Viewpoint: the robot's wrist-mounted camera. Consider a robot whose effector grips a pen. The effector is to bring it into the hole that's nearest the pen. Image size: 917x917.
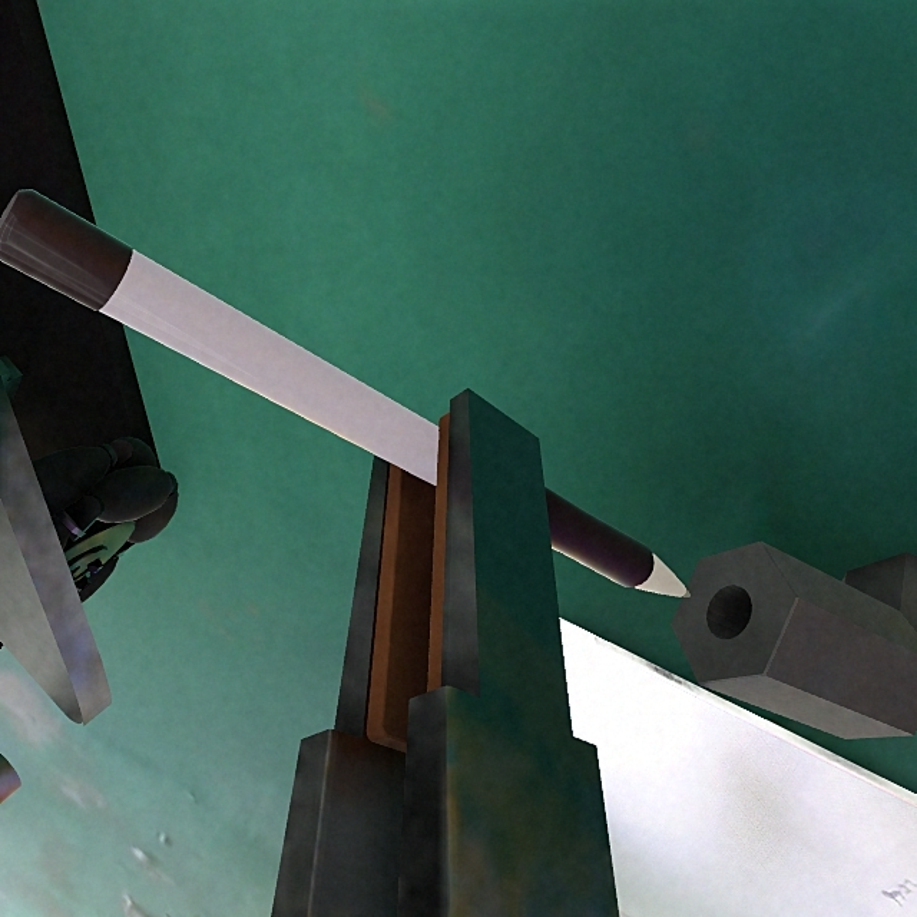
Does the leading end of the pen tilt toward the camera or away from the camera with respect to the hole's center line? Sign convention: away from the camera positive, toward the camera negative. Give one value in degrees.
12
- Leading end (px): (689, 595)
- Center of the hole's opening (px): (728, 611)
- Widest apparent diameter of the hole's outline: 56 px
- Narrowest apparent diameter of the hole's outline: 43 px
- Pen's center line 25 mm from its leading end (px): (621, 558)
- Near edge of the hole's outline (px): (749, 621)
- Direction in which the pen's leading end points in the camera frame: [0.70, 0.39, 0.60]
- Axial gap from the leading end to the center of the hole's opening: 12.3 mm
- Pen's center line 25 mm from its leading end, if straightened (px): (600, 556)
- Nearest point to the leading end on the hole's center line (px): (689, 594)
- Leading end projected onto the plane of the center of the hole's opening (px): (728, 612)
